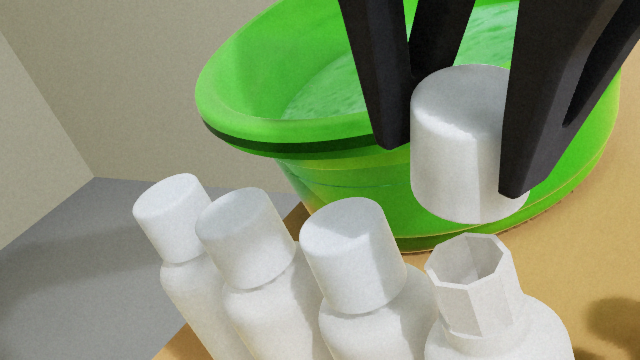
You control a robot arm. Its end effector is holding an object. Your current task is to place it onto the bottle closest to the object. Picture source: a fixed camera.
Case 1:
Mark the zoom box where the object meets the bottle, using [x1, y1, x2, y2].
[320, 50, 630, 360]
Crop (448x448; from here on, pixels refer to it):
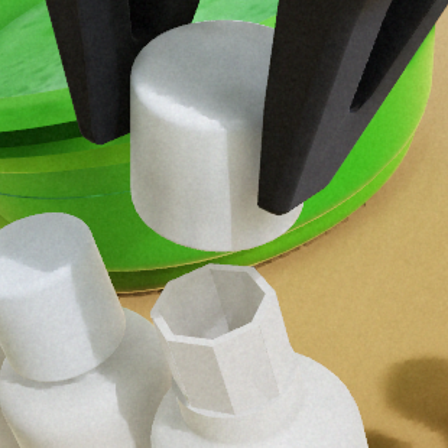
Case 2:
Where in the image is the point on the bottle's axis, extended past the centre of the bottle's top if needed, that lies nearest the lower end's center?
(179, 206)
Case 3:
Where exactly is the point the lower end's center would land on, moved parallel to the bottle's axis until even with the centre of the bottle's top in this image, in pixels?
(244, 289)
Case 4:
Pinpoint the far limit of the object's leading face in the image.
(202, 138)
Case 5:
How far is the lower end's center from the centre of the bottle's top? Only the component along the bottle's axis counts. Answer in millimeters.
19.4 mm
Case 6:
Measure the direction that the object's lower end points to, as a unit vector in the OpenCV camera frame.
[0.11, 0.73, 0.67]
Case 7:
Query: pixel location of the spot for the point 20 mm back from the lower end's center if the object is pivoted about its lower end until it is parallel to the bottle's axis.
(181, 76)
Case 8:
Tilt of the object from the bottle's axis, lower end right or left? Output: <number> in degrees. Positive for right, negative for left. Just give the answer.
-14
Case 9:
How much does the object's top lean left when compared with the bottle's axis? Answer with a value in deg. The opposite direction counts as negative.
-14
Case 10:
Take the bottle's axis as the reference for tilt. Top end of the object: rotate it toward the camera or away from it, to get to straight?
Away
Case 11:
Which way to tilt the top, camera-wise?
Away from the camera.
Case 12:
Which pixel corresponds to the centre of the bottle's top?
(210, 302)
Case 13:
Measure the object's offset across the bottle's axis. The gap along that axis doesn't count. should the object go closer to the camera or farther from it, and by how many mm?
closer to the camera, 0.9 mm
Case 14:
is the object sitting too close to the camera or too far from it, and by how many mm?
too far from the camera, 0.9 mm
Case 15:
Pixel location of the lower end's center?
(215, 192)
